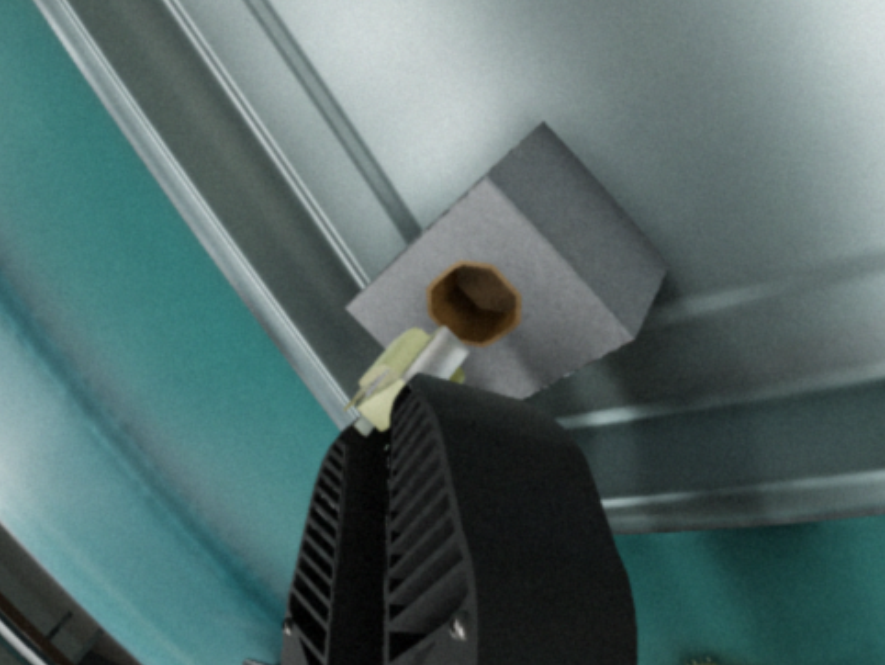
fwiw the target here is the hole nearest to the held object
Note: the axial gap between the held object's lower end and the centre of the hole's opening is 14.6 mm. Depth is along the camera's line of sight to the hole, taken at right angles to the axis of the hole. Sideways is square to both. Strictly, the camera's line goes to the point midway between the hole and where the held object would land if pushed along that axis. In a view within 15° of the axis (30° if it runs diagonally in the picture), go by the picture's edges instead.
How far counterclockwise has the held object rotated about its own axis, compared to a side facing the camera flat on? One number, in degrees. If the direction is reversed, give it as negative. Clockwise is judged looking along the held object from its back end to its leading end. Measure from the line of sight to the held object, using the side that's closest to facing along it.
-11
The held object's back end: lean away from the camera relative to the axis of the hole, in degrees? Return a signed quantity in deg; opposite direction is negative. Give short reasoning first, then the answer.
If it were straight, the held object would be seen about 49° from end-on
It's seen about 54° from end-on
Its back end leans 54 - 49 = 5° farther from the camera, so its leading end points closer to the camera
Final answer: 5
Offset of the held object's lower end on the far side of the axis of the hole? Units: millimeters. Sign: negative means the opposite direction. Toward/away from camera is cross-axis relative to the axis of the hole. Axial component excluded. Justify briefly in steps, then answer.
Leading end at (432, 353), hole at (472, 305)
Gap along the axis ≈ 14.6 mm
Pushed straight in, it lands at (468, 309)
Its miss has a component of 5.7 px farther from the camera
Scale that way ≈ 3.65 px/mm
Offset = 5.7 / 3.65 = 1.6 mm
Final answer: 1.6
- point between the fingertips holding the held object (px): (438, 405)
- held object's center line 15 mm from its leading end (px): (388, 409)
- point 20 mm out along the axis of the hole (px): (422, 367)
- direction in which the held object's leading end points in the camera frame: [0.51, -0.66, 0.55]
